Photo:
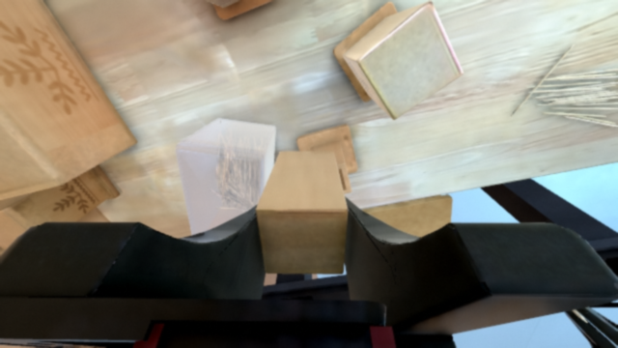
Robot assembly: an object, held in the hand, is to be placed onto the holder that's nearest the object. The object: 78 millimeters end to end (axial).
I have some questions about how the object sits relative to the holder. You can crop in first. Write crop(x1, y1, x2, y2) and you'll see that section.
crop(200, 90, 400, 290)
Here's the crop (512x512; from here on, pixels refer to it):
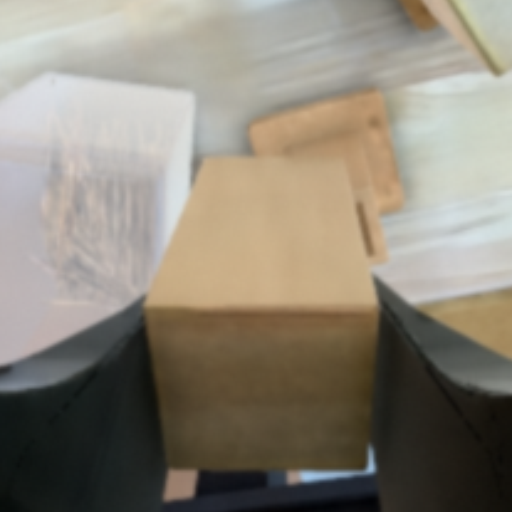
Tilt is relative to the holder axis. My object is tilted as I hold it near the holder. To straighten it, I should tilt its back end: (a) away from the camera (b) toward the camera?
a
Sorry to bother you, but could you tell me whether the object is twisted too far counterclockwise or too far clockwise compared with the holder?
Clockwise
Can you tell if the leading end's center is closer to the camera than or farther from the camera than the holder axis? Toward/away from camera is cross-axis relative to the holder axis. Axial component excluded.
Closer
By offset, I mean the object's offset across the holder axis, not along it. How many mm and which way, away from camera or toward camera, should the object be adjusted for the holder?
12.1 mm away from the camera.
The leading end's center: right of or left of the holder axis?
Left
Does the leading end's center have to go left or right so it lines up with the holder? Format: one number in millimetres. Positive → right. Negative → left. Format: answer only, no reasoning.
+19.8
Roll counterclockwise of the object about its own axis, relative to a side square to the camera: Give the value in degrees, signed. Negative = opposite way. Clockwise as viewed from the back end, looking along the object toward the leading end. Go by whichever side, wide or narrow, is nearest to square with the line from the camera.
+4
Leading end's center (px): (274, 219)
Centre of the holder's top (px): (335, 237)
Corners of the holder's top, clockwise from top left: (277, 209), (373, 186), (391, 263), (302, 282)
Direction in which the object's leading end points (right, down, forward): [0.02, -0.43, 0.90]
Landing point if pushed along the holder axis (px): (275, 207)
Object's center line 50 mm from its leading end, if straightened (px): (268, 326)
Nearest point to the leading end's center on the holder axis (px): (337, 249)
